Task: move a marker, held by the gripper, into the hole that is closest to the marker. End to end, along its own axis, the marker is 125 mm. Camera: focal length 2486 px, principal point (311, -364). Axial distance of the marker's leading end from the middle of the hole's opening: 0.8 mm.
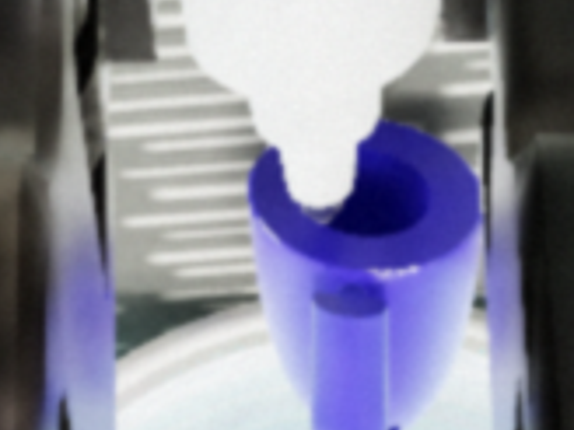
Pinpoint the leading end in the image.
(322, 219)

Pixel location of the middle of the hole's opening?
(365, 193)

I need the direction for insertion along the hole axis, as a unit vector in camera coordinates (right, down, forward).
[0.02, 0.63, 0.78]

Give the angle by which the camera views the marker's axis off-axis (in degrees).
24°

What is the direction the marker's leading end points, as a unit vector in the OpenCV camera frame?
[0.03, 0.61, 0.79]

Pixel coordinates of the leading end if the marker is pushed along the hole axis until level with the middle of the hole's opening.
(322, 223)

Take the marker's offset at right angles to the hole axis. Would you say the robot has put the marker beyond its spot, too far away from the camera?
No

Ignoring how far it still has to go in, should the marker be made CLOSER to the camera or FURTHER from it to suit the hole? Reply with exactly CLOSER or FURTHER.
FURTHER

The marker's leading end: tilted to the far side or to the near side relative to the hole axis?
Far side

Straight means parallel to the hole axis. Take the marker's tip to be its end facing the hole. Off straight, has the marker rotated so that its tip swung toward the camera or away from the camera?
Away from the camera
